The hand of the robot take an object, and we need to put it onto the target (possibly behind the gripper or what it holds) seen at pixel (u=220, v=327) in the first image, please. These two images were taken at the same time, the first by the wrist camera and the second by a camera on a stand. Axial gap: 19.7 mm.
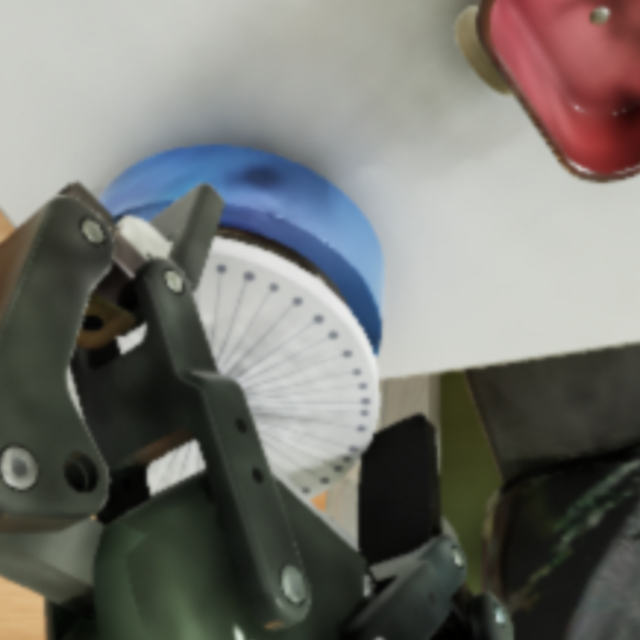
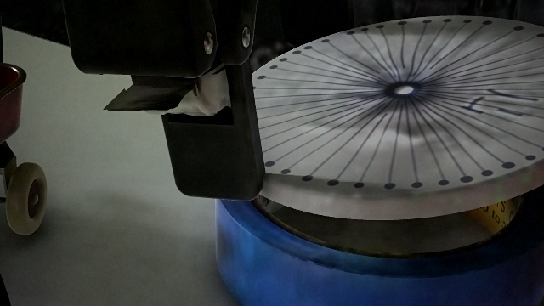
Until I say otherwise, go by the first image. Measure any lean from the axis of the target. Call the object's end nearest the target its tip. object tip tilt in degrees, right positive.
-2
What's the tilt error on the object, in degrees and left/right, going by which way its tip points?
2° left
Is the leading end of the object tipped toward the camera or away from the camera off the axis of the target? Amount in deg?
11° away
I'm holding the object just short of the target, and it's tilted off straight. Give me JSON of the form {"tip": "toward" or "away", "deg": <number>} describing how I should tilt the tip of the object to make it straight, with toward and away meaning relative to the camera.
{"tip": "toward", "deg": 11}
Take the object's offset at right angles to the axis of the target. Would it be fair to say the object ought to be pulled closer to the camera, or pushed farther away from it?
pulled
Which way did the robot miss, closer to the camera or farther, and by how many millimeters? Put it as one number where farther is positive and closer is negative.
+5.2 mm
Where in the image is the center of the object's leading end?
[198, 386]
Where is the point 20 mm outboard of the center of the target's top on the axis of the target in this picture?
[207, 378]
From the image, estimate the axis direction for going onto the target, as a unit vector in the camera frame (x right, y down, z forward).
[0.18, -0.76, 0.62]
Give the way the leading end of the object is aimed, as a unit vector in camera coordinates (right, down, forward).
[0.11, -0.64, 0.76]
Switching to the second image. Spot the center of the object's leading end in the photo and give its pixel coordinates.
[411, 116]
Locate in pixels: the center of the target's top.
[385, 179]
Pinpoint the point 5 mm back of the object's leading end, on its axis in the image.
[409, 99]
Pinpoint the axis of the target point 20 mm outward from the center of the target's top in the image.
[390, 114]
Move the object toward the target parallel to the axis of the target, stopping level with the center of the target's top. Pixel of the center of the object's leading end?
[405, 180]
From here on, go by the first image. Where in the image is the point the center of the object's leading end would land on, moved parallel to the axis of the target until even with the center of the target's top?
[211, 336]
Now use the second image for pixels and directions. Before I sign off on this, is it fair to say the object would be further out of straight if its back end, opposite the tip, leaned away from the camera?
No
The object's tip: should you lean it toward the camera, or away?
toward
